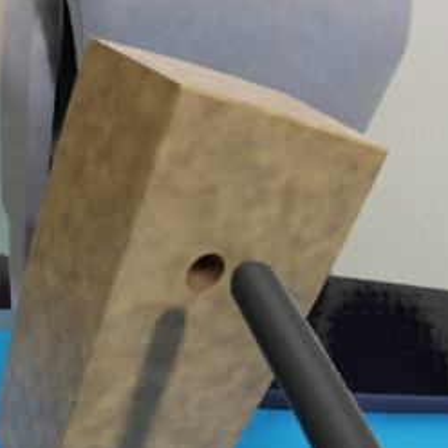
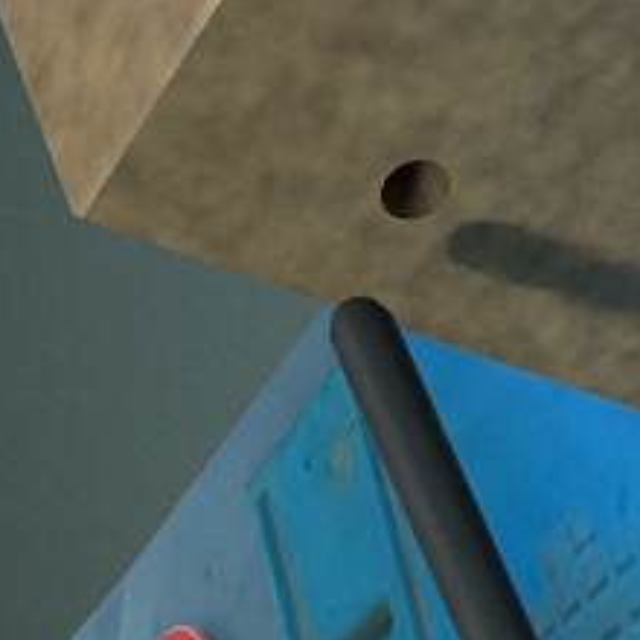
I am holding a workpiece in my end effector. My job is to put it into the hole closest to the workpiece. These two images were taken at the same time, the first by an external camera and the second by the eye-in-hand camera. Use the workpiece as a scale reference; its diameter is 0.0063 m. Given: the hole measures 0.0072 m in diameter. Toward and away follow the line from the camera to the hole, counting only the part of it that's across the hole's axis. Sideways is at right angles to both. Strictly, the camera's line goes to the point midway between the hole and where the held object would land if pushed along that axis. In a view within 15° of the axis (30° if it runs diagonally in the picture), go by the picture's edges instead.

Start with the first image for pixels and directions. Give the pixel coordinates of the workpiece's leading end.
(244, 268)
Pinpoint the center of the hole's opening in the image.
(205, 272)
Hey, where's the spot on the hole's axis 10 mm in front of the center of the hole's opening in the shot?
(240, 309)
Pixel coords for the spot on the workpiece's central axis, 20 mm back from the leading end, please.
(313, 388)
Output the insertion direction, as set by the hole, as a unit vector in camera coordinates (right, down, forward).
[-0.45, -0.58, 0.67]
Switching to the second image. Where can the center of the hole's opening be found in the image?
(415, 190)
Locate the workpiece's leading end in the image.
(351, 303)
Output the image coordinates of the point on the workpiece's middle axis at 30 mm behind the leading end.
(473, 582)
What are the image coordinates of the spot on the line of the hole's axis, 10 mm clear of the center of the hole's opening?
(451, 258)
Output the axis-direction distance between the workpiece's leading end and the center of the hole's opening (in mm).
13.4 mm
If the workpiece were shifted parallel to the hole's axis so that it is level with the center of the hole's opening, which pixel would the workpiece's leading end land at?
(306, 207)
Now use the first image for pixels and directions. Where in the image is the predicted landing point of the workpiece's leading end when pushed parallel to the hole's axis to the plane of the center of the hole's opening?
(193, 220)
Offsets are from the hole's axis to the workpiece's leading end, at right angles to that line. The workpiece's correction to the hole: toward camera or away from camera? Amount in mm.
Away from camera, 10.0 mm.
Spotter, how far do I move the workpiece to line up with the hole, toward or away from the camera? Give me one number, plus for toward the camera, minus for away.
-10.0 mm
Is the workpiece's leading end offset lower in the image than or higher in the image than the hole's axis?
Higher
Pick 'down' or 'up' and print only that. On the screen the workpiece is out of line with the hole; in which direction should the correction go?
down
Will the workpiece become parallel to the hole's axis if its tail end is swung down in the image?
No
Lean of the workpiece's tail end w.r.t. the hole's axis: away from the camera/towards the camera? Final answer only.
Towards
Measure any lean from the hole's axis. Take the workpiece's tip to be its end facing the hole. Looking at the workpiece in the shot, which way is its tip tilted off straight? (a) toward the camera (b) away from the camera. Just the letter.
b
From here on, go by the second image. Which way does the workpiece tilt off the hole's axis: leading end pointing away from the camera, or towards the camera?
Towards
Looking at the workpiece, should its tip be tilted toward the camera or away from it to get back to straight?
away
